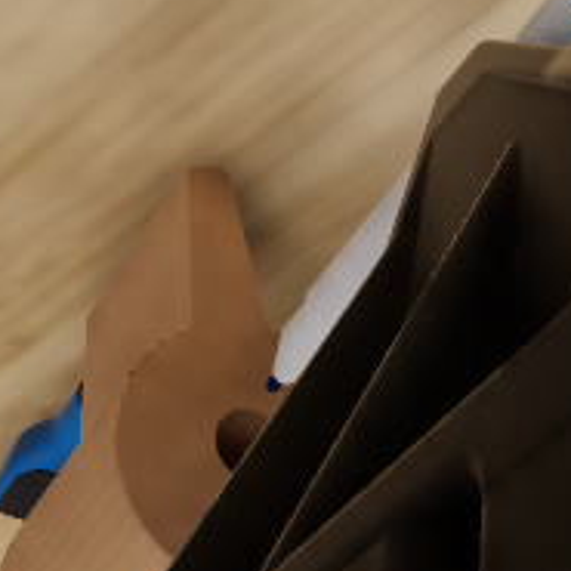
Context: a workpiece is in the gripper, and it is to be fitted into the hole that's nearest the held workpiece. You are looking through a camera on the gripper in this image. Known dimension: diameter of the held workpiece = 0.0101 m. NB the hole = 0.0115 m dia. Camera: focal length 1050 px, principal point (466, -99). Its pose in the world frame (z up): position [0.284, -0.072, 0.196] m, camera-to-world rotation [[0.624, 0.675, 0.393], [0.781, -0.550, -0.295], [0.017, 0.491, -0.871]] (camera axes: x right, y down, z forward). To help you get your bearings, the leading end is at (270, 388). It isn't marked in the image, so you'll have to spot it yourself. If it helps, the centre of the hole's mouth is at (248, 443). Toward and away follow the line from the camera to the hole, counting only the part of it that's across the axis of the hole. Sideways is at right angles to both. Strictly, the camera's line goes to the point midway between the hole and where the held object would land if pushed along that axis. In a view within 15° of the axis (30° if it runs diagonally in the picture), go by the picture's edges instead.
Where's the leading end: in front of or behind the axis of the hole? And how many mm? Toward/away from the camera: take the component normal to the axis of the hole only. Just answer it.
behind, 2.6 mm

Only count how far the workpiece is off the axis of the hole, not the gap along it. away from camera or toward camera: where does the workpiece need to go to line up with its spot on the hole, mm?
toward camera, 2.6 mm

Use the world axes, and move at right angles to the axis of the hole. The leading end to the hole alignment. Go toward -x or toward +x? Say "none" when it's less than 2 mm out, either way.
none

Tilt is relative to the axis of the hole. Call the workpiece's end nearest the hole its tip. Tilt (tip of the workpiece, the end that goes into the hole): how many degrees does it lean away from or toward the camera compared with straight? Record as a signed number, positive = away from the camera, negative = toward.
4°

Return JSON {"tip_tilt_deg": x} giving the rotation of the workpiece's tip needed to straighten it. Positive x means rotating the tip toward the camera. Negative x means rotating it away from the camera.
{"tip_tilt_deg": 4}

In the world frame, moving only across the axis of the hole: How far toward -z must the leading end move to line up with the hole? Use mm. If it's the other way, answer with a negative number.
-3.6

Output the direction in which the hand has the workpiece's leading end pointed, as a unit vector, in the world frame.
[0.35, -0.94, -0.06]

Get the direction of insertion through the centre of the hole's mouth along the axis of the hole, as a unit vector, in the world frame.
[0.33, -0.94, 0.00]

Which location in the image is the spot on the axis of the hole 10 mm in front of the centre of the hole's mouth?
(277, 409)

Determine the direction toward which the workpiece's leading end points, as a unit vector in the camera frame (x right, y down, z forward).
[-0.51, 0.72, 0.47]

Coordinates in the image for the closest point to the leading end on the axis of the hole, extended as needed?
(275, 411)

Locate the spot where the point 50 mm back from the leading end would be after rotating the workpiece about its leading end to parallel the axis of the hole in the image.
(432, 190)

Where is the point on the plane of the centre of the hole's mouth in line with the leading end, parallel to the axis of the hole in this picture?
(244, 419)
